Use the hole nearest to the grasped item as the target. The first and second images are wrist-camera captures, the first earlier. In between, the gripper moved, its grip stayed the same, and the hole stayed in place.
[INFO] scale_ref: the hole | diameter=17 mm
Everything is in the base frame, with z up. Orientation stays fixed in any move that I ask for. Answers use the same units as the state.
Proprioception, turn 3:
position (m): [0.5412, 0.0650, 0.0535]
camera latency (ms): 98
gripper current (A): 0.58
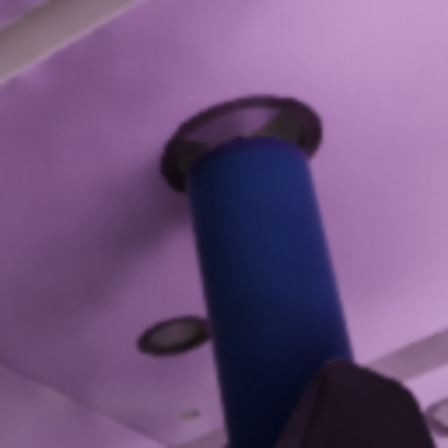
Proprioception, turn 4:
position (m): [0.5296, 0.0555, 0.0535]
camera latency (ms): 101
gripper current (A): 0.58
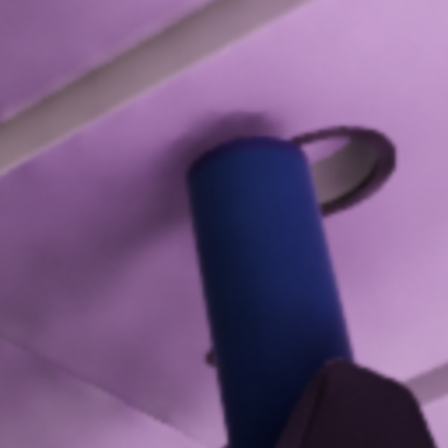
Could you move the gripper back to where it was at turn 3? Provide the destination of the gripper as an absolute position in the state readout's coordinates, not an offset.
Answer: [0.5412, 0.0650, 0.0535]
